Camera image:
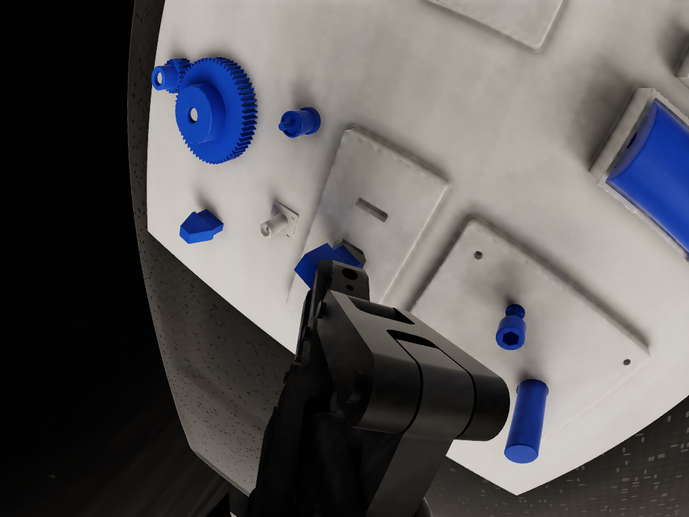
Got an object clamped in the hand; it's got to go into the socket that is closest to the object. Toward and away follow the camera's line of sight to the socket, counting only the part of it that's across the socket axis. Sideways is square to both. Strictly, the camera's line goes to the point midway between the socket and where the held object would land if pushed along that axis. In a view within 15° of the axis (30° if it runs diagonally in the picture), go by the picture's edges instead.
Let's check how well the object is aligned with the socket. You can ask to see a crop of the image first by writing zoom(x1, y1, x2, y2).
zoom(290, 220, 390, 320)
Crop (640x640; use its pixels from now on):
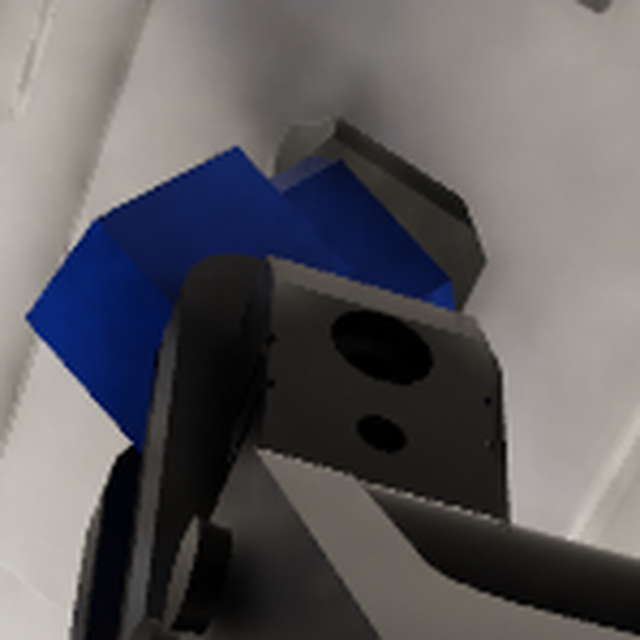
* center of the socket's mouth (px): [378, 209]
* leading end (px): [369, 249]
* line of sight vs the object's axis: 40°
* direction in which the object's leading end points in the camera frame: [0.55, -0.34, 0.77]
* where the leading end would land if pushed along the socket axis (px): [378, 241]
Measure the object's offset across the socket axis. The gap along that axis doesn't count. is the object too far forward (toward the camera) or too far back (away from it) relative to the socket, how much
too far back, 2.1 mm
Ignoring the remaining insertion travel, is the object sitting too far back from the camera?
Yes.
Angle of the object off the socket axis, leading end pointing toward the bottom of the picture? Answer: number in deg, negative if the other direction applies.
7
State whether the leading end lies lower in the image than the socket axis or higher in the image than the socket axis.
lower
